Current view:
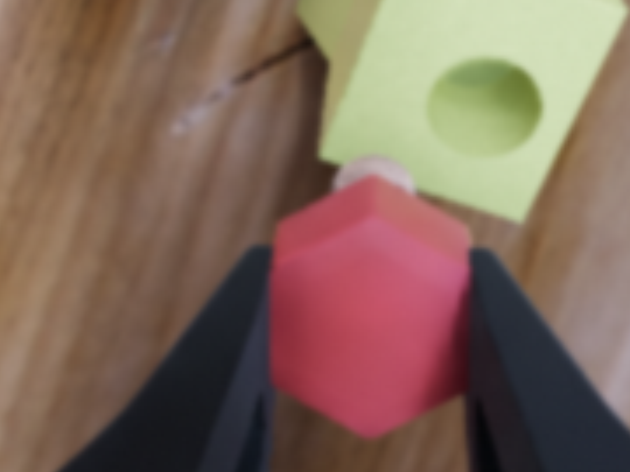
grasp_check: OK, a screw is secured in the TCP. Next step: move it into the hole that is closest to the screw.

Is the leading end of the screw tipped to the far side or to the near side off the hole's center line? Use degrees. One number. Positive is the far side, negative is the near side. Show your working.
If it were straight, the screw would be seen about 37° from end-on
It's seen about 25° from end-on
Its rear end leans 37 - 25 = 12° to the near side, so its leading end points to the far side
Answer: +12

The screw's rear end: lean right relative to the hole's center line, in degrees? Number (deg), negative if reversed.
+2

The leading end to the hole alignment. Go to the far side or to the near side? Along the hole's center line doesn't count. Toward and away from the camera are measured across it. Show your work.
Leading end at (373, 192), hole at (484, 108)
Gap along the axis ≈ 4.7 mm
Pushed straight in, it lands at (374, 172)
Its miss has a component of 58.5 px to the far side
Scale that way ≈ 5.87 px/mm
Offset = 58.5 / 5.87 = 10.0 mm
Answer: Near side

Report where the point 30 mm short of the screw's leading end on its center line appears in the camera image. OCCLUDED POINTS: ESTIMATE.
(371, 313)

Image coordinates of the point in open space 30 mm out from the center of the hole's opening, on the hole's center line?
(510, 253)

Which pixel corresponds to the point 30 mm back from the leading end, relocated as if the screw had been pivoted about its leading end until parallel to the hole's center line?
(368, 361)

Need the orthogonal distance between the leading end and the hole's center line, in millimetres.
19.4 mm
